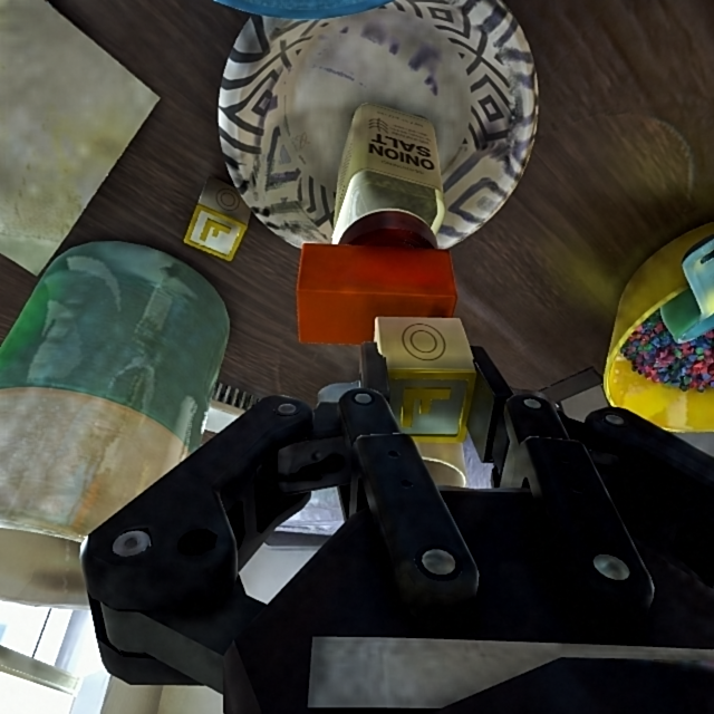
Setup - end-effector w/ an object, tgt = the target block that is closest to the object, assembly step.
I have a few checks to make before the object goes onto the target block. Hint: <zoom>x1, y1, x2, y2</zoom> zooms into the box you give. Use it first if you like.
<zoom>170, 150, 610, 590</zoom>
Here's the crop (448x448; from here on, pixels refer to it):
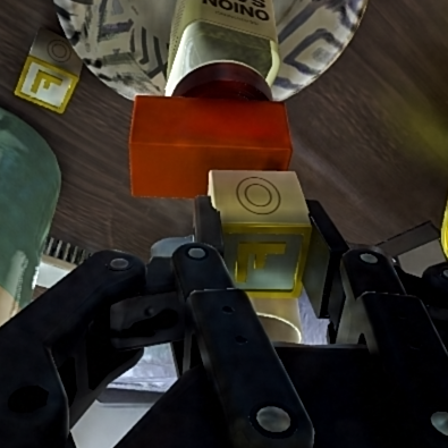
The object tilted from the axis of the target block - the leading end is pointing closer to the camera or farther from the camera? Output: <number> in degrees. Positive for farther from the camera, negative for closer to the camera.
12
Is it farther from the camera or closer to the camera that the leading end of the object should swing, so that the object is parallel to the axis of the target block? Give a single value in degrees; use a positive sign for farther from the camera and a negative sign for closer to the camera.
-12
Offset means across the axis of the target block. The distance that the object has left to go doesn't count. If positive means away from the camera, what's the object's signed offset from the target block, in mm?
-1.5 mm
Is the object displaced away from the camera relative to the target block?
No
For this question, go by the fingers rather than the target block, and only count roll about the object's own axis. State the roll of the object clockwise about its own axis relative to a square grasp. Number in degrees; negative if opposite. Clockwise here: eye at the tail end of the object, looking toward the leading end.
-1
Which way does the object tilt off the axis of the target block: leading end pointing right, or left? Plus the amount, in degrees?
3° left
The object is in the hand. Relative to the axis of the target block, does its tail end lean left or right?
right
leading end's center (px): [248, 204]
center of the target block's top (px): [208, 175]
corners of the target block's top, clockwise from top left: [128, 143], [294, 150], [280, 203], [131, 197]
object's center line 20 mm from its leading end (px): [255, 241]
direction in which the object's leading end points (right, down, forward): [-0.02, -0.59, 0.80]
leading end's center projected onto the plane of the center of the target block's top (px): [245, 170]
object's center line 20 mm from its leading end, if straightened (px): [252, 250]
